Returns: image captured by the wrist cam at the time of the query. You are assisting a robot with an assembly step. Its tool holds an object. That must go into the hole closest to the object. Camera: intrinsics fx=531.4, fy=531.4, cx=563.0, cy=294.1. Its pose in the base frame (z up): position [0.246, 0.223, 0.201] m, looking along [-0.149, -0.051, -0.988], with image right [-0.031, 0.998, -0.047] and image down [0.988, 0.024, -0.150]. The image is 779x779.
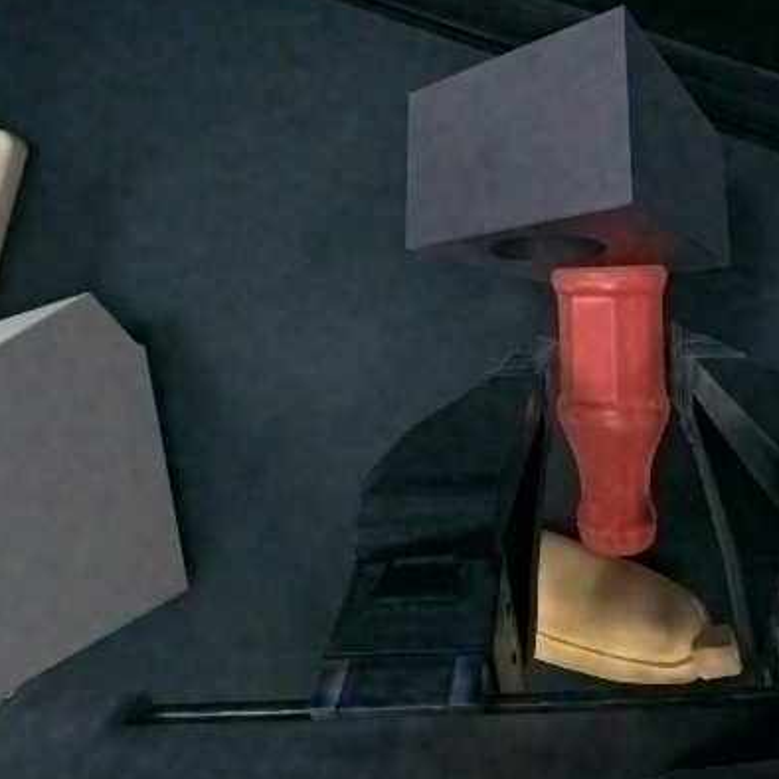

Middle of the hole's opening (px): (547, 249)
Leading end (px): (608, 266)
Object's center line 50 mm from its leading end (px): (615, 451)
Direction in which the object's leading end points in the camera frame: [-0.04, -1.00, -0.05]
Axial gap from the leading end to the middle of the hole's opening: 5 mm
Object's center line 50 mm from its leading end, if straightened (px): (615, 461)
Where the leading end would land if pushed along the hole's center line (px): (607, 247)
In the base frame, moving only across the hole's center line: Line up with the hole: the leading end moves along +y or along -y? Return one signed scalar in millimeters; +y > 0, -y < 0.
-16
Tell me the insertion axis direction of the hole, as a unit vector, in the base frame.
[-1.00, -0.05, 0.00]
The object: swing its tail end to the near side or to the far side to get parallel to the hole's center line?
Near side
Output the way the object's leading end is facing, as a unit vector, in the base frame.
[-0.98, -0.06, 0.20]
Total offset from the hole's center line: 16 mm
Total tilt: 12°
